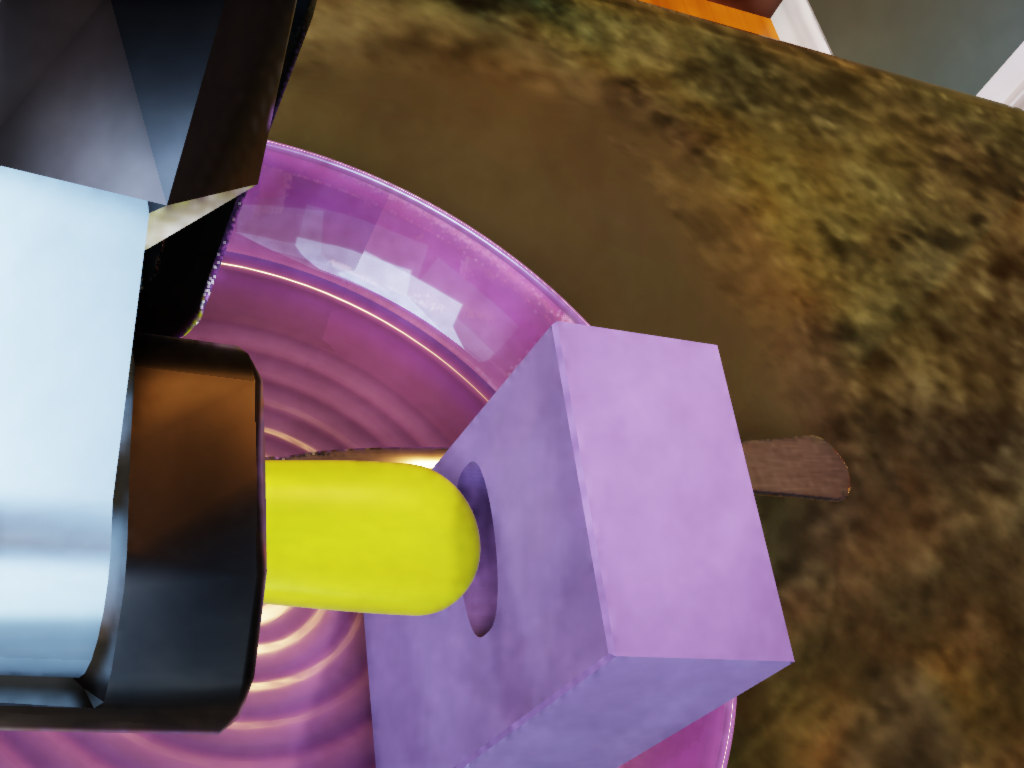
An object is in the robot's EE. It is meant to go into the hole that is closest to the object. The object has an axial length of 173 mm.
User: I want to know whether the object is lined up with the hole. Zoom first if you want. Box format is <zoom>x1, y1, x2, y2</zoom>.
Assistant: <zoom>190, 270, 610, 690</zoom>
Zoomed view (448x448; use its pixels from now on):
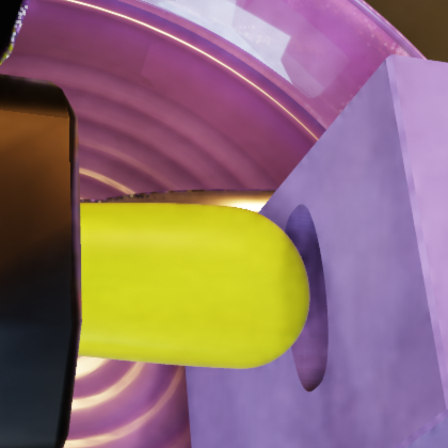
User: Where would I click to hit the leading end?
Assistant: [307, 289]
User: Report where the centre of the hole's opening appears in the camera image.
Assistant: [304, 295]
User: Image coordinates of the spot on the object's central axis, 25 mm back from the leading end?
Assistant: [132, 279]
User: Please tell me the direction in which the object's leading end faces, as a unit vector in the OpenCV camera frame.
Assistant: [0.91, 0.10, 0.41]
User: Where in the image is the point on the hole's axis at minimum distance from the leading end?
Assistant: [296, 295]
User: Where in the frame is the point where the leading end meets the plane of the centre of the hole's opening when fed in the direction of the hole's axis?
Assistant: [316, 289]
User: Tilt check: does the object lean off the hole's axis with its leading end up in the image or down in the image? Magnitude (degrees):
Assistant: Up, 1°
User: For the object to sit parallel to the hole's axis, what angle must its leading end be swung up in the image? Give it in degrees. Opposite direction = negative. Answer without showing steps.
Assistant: -1
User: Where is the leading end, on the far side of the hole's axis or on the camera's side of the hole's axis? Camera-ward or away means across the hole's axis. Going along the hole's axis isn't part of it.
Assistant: Camera's side
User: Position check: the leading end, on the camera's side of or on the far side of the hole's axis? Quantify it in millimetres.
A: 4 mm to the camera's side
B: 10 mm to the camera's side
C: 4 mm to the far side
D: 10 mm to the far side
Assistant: A
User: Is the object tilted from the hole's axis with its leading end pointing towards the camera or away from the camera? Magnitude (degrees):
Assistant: Towards, 1°
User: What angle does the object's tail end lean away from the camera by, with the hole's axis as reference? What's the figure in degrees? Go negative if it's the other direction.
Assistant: 1
